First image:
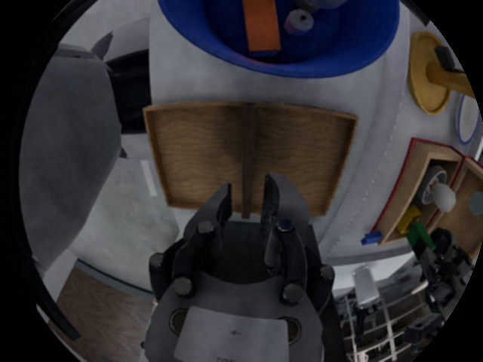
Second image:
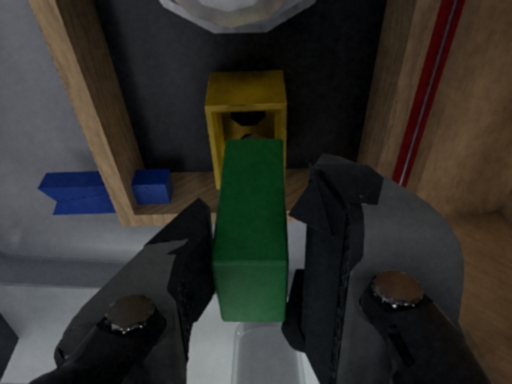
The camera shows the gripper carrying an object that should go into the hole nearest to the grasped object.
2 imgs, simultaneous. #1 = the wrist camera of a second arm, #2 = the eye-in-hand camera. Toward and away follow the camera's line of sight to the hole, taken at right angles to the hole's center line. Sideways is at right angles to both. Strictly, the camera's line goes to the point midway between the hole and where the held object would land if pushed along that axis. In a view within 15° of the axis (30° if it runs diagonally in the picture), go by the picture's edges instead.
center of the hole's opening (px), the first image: (411, 224)
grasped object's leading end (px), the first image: (411, 225)
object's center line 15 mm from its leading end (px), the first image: (416, 232)
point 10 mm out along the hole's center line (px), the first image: (414, 229)
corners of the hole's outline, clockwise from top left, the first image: (412, 217), (420, 215), (410, 230), (402, 232)
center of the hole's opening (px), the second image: (248, 150)
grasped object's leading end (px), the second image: (255, 157)
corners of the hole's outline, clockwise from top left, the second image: (212, 112), (279, 110), (279, 183), (221, 185)
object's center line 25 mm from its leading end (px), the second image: (254, 207)
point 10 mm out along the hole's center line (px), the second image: (248, 169)
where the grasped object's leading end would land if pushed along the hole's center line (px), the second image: (255, 155)
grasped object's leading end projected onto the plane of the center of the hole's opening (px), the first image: (411, 225)

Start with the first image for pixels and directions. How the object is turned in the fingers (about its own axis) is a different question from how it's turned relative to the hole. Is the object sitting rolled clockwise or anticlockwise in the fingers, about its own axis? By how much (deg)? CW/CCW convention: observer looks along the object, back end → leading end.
0 degrees

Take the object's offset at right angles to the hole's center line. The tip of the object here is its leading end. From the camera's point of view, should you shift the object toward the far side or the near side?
The near side

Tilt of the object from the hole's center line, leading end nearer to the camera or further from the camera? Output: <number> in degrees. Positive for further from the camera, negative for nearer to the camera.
1

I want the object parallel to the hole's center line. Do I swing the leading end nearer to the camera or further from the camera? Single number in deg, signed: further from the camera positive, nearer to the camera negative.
-1

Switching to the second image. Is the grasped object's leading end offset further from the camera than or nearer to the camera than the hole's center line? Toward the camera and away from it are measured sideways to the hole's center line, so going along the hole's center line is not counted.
further

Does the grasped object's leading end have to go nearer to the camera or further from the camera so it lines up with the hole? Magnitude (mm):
2.3 mm nearer
